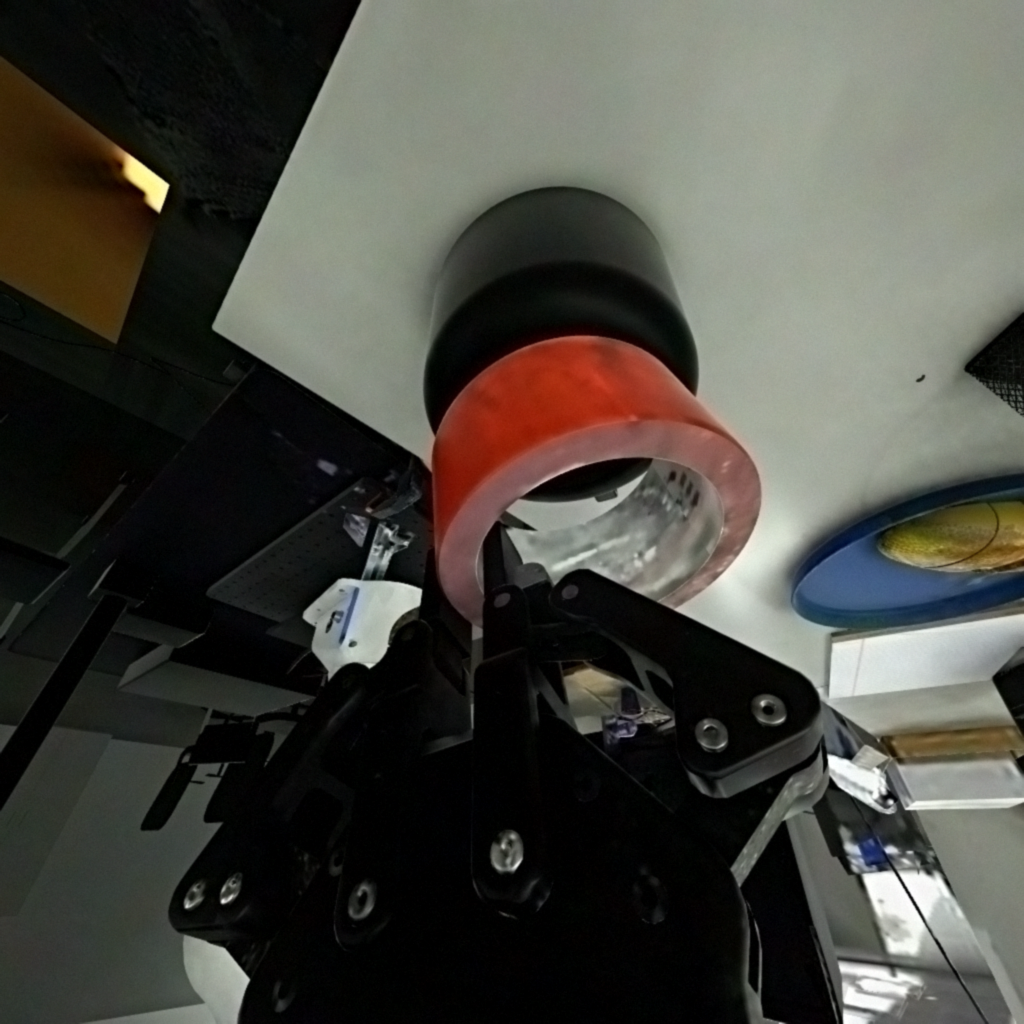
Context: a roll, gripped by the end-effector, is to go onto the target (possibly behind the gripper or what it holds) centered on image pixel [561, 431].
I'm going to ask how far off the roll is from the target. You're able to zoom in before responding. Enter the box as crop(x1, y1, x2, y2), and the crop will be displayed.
crop(350, 240, 720, 610)
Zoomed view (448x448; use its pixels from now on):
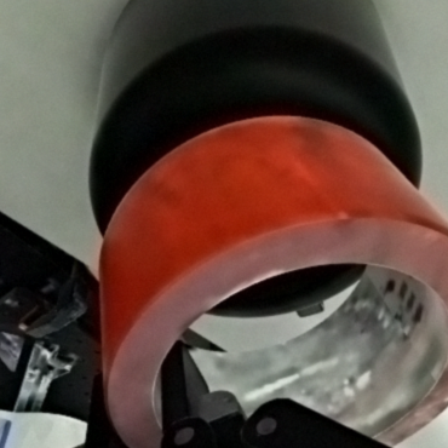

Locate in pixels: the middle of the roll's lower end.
(256, 269)

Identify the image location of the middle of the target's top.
(256, 231)

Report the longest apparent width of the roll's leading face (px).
320 px

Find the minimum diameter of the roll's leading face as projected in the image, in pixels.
245 px

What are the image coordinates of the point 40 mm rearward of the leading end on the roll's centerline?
(293, 360)

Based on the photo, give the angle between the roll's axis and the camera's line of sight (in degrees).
41 degrees

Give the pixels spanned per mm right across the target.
2.9

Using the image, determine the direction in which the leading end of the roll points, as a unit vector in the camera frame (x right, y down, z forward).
[-0.16, -0.69, 0.71]

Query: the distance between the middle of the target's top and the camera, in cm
18.5 cm

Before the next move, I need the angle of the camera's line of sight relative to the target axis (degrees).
41 degrees

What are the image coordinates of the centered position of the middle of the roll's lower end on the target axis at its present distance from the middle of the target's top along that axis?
(260, 272)

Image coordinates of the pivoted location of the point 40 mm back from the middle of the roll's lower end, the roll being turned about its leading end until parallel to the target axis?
(265, 373)

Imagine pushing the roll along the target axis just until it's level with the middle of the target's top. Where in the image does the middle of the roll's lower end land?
(252, 228)

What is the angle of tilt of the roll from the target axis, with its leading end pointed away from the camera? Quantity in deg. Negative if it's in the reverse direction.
+6

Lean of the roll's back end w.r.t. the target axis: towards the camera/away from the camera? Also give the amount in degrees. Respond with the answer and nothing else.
towards, 6 degrees

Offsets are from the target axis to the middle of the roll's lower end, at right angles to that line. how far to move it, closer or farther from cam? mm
farther, 2 mm

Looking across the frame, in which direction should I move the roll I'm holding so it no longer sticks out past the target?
To the right.

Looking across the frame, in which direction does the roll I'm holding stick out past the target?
To the left.
